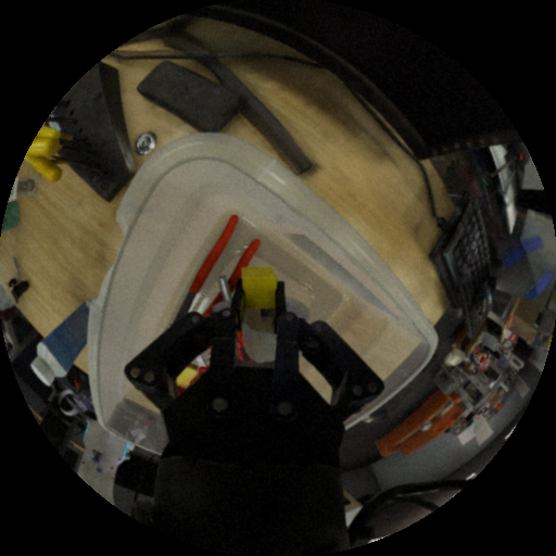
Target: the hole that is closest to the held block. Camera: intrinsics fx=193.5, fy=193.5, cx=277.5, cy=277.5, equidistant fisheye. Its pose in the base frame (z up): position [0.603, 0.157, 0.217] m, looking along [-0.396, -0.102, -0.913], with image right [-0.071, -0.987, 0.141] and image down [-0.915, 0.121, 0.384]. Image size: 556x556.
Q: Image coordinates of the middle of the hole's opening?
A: (275, 311)
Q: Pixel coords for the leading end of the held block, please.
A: (257, 301)
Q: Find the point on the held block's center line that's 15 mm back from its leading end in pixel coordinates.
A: (258, 284)
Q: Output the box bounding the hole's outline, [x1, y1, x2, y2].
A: [259, 303, 292, 321]
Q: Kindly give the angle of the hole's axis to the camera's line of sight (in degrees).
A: 57
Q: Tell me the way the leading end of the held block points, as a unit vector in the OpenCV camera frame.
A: [-0.09, 0.93, 0.37]
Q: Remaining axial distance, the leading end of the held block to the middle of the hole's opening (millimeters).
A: 10.5 mm
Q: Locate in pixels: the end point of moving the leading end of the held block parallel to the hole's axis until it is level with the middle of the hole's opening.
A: (257, 311)
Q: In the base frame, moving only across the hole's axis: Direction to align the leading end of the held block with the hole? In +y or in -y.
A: -y
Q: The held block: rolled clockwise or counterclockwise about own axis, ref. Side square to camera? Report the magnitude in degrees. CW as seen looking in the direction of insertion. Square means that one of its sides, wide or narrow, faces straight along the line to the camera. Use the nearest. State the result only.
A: 8° counterclockwise
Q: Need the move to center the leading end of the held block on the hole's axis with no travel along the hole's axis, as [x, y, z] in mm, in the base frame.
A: [-1.0, -14.5, 1.5]
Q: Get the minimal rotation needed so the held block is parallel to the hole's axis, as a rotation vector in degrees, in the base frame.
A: [0, 0, 5]
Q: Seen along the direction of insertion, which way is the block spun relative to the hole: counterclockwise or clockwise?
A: It's spun counterclockwise.
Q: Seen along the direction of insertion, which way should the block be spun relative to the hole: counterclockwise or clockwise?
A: It should be spun clockwise.
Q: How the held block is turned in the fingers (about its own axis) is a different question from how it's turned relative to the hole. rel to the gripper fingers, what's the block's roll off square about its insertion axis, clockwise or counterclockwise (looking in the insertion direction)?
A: counterclockwise
